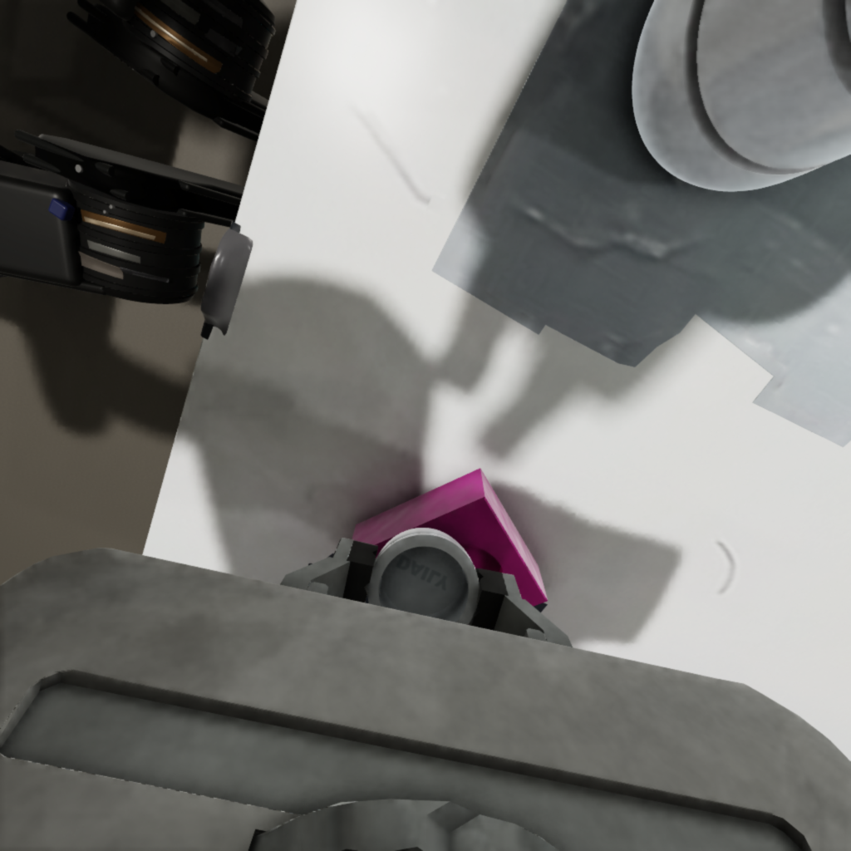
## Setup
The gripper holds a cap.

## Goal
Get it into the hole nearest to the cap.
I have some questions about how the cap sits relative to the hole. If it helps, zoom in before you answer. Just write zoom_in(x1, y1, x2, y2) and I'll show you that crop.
zoom_in(320, 460, 580, 720)
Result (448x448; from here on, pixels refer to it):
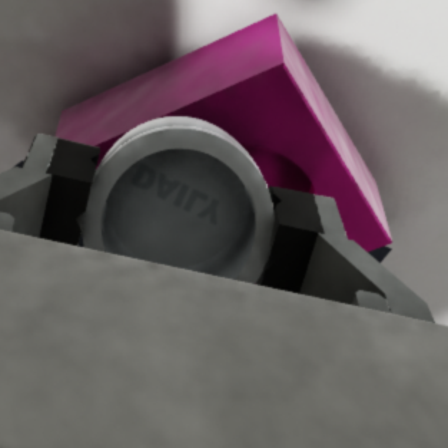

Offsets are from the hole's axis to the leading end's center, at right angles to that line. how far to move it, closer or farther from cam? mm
farther, 17.5 mm

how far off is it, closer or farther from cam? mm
closer, 17.5 mm

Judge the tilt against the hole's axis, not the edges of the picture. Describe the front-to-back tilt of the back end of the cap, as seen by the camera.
Leaning toward the camera
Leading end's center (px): (176,197)
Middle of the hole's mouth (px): (234,209)
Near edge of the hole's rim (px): (236,143)
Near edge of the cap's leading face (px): (173,115)
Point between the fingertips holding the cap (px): (178,189)
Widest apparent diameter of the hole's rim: 166 px
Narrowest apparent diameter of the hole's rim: 124 px
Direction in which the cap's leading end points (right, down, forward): [-0.04, 0.02, 1.00]
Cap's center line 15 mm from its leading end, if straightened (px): (173,248)
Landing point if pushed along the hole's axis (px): (178,155)
